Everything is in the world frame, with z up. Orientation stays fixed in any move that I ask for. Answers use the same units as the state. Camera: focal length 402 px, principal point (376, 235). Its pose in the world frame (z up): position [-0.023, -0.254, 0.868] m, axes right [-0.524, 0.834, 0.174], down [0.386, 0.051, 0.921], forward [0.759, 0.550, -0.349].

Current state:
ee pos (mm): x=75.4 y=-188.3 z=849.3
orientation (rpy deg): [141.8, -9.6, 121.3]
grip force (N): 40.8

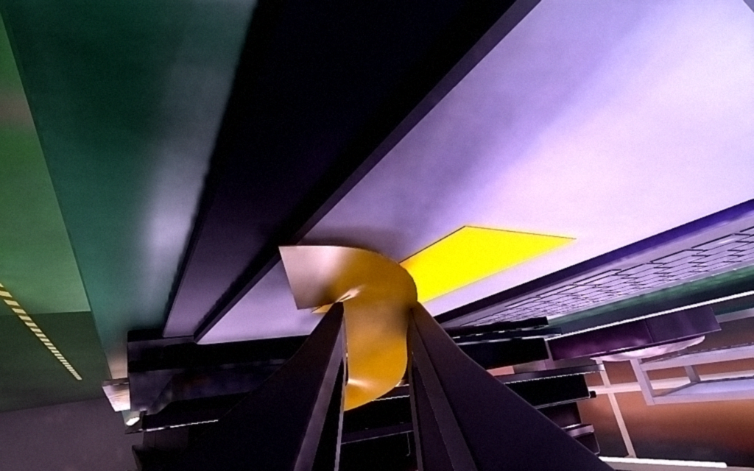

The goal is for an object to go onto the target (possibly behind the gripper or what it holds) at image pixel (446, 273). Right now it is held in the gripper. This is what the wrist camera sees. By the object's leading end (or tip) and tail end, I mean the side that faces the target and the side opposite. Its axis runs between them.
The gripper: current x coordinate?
75.4 mm
